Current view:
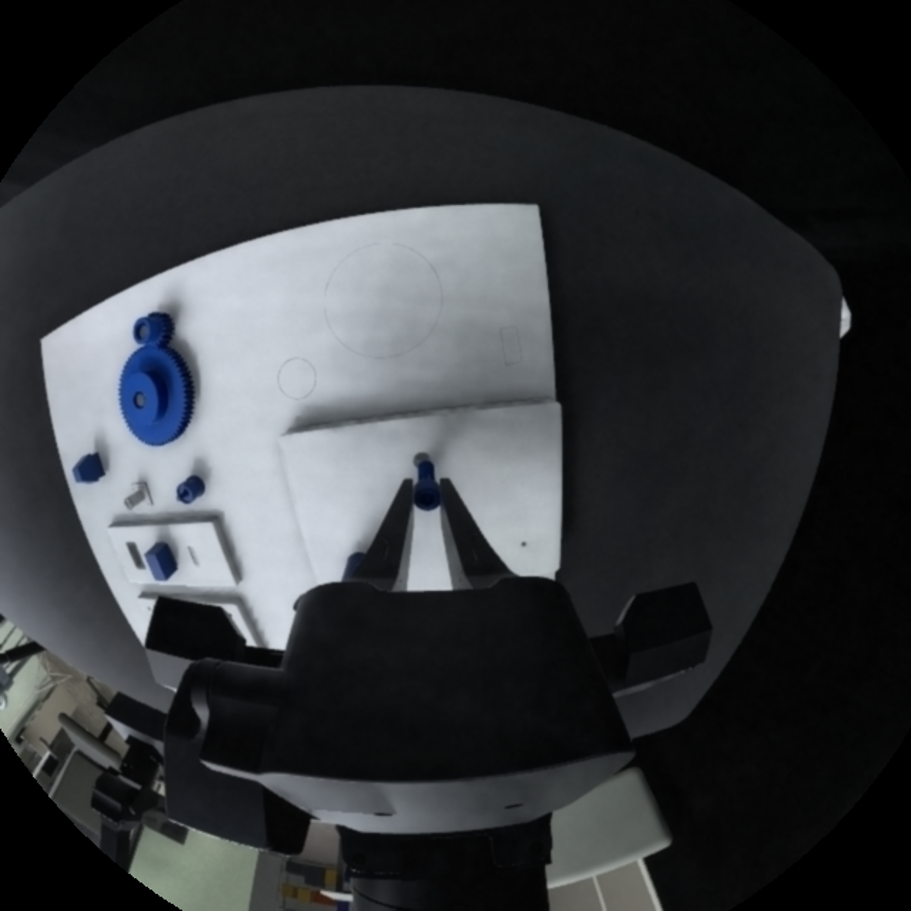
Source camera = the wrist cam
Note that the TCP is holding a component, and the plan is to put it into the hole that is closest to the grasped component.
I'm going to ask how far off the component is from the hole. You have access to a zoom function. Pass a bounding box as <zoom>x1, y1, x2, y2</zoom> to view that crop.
<zoom>340, 410, 490, 560</zoom>
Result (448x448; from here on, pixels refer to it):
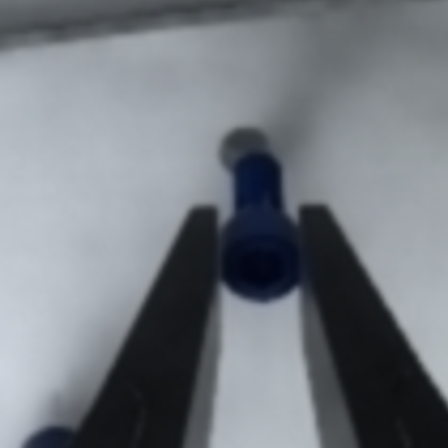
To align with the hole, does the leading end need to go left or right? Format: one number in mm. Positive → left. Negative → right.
1.8
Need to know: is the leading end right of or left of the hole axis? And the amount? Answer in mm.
Right, 1.8 mm
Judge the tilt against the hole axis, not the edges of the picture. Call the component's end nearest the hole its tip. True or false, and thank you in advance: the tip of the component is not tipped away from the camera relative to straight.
True
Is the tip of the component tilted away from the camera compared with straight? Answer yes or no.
no
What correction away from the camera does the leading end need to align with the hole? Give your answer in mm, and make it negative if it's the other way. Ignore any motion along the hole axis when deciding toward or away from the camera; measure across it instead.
-2.6
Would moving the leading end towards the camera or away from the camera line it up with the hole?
Towards
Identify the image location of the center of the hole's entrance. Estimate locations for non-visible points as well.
[246, 152]
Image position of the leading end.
[256, 170]
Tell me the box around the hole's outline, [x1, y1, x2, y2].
[219, 127, 272, 177]
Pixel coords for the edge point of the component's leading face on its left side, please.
[232, 171]
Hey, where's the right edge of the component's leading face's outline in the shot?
[281, 170]
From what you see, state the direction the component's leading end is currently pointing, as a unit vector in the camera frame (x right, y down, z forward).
[-0.09, -0.48, 0.87]
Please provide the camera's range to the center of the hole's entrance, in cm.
18.8 cm
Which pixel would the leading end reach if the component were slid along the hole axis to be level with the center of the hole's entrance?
[256, 167]
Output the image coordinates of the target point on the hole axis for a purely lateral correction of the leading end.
[246, 156]
